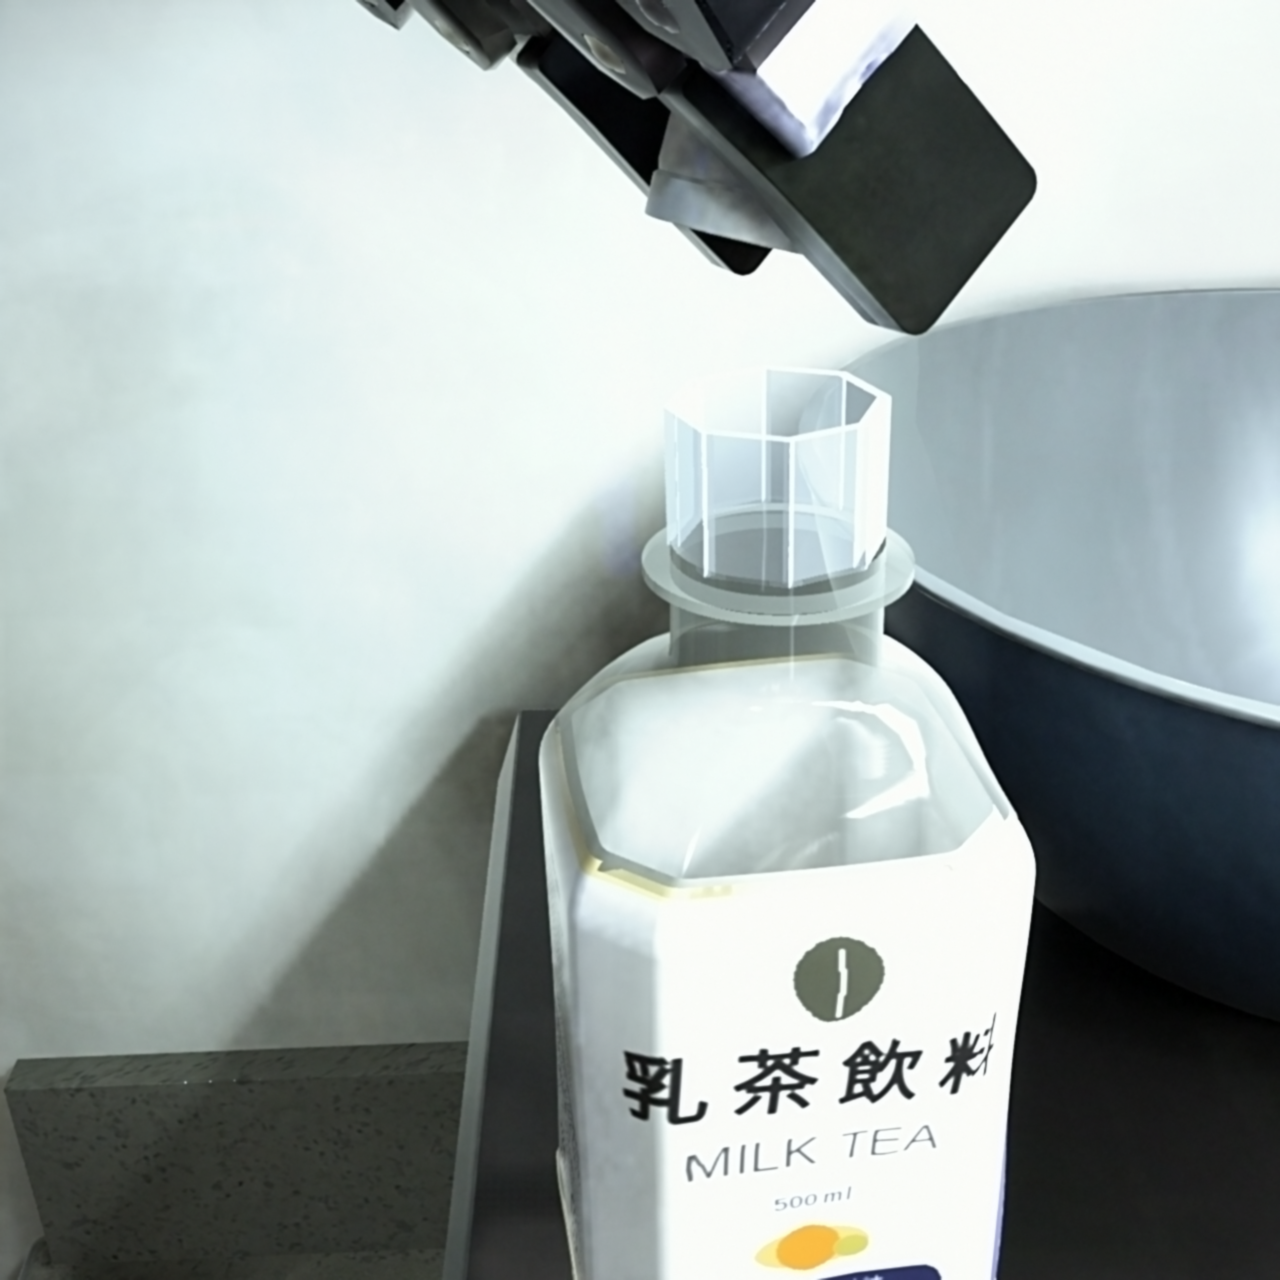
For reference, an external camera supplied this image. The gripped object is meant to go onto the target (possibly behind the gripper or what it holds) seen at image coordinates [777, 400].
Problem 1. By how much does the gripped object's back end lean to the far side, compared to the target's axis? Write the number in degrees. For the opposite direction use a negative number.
+11
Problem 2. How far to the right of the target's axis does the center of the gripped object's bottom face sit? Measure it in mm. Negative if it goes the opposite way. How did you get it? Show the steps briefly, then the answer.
Lower end at [782, 245], target at [777, 400]
Gap along the axis ≈ 18.2 mm
Pushed straight on, it lands at [780, 401]
Its miss has a component of 2.3 px right
Scale that way ≈ 8.62 px/mm
Offset = 2.3 / 8.62 = 0.3 mm
So: +0.3
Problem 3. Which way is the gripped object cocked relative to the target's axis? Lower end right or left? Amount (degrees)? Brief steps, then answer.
Lower end at [782, 245]
10 mm back along its center line: [804, 153]
If it were straight, that would be at [783, 152]
The difference has a component of 20.4 px right
At about 9.24 px/mm, that's 20.4 / 9.24 = 2.2 mm
Its back end leans asin(2.2 / 10) = 13° that way, so its lower end points left
So: 13 deg left
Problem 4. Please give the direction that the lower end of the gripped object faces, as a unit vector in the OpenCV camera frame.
[-0.21, 0.93, 0.29]
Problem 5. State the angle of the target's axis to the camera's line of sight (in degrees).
71
